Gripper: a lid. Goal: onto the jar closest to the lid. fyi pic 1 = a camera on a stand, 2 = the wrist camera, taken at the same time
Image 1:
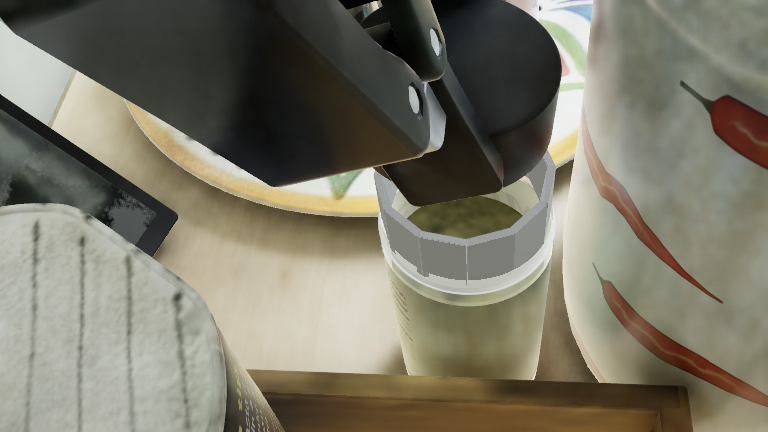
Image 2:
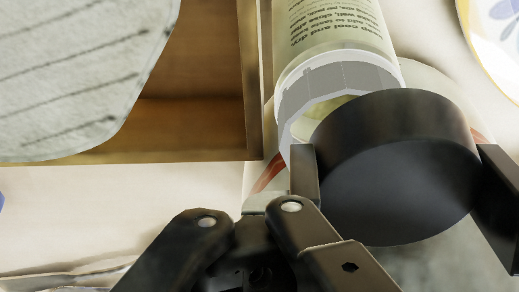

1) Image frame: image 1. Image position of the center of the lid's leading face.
(449, 117)
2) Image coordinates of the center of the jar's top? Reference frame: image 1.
(463, 169)
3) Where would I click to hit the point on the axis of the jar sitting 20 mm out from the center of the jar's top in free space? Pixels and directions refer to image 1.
(461, 113)
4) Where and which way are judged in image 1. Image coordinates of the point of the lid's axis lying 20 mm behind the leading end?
(451, 56)
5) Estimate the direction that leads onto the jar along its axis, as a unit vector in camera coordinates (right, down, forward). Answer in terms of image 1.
[0.11, 0.57, 0.81]
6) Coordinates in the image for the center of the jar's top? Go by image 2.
(347, 144)
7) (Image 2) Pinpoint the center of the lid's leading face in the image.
(385, 149)
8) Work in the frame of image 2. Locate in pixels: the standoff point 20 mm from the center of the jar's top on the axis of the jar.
(355, 189)
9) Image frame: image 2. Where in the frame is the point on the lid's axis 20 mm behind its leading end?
(398, 199)
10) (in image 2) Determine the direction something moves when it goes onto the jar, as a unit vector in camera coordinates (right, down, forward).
[0.01, -0.66, 0.75]
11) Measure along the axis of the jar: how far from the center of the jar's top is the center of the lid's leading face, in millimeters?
7 mm
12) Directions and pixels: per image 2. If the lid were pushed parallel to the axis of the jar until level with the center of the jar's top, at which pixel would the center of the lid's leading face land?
(381, 135)
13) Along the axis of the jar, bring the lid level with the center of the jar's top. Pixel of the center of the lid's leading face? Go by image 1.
(450, 136)
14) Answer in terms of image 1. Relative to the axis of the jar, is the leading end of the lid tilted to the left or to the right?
Left
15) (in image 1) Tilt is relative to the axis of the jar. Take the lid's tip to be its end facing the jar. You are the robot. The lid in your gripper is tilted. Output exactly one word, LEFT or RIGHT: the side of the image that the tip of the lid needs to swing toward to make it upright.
RIGHT
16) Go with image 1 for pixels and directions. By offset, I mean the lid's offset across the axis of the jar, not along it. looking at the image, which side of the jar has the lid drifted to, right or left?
left
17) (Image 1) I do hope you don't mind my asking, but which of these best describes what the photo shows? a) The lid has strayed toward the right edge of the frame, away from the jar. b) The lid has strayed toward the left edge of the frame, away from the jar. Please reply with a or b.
b
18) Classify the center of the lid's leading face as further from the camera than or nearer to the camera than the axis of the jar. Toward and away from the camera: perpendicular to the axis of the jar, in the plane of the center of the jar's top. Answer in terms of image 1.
Further
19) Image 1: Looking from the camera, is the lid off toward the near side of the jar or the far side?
Far side
